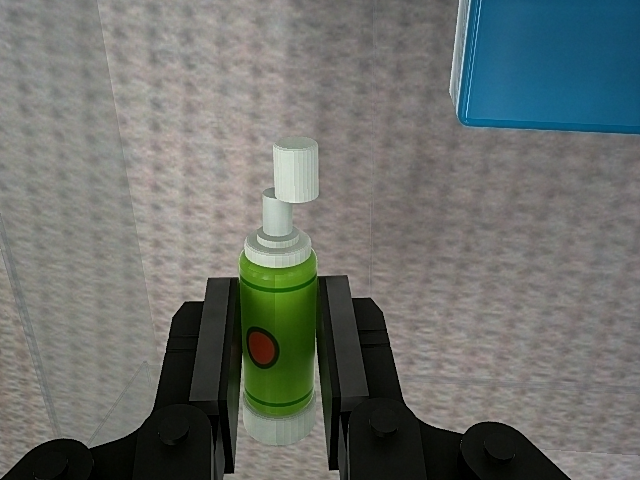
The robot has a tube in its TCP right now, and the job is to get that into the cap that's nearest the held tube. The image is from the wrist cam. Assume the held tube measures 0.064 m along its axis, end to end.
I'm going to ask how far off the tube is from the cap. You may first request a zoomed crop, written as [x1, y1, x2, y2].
[180, 140, 350, 310]
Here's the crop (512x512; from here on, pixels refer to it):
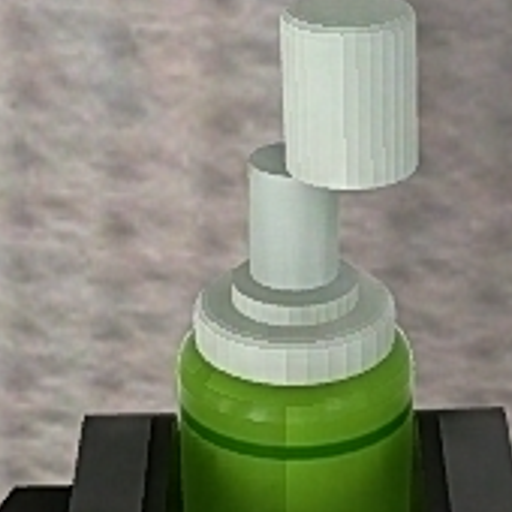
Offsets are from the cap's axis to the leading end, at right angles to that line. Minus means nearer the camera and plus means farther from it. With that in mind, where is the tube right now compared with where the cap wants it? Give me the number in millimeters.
+1.6 mm
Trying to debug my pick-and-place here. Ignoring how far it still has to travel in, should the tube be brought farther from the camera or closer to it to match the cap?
Closer
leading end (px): (294, 158)
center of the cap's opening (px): (351, 163)
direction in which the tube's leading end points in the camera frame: [0.02, -0.89, -0.46]
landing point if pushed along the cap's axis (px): (294, 156)
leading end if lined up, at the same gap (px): (351, 165)
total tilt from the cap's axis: 1.7 deg
